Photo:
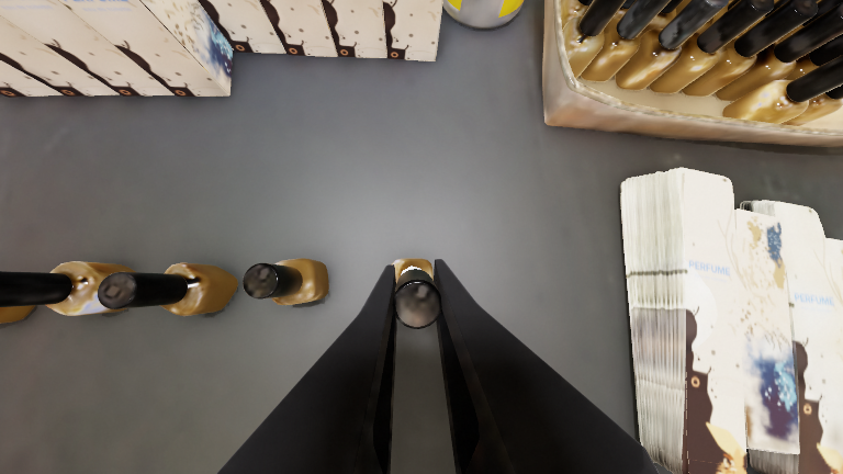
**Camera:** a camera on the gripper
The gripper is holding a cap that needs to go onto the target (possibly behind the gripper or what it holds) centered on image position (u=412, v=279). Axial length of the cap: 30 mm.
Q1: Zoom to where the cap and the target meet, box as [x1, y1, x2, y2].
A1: [380, 240, 490, 350]
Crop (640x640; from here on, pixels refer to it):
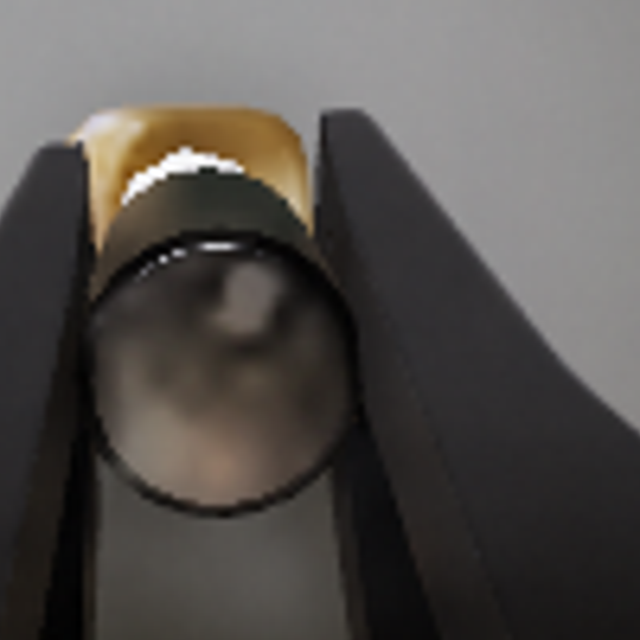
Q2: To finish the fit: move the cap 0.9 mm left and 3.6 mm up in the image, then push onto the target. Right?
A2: Not yet. Swing the cap's tail end 10 degrees up in the image, pivoting on its leading end. Then make that move, and slide it straight on.
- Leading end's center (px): (206, 274)
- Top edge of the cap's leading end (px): (207, 164)
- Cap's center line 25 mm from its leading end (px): (217, 357)
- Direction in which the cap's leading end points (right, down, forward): [-0.05, -0.01, 1.00]
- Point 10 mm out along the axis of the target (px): (194, 224)
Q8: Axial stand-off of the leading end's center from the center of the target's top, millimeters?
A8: Hard to tell from nearly end-on: probably 8 to 22 mm. A look from the side would help.
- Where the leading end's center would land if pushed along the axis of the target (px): (202, 272)
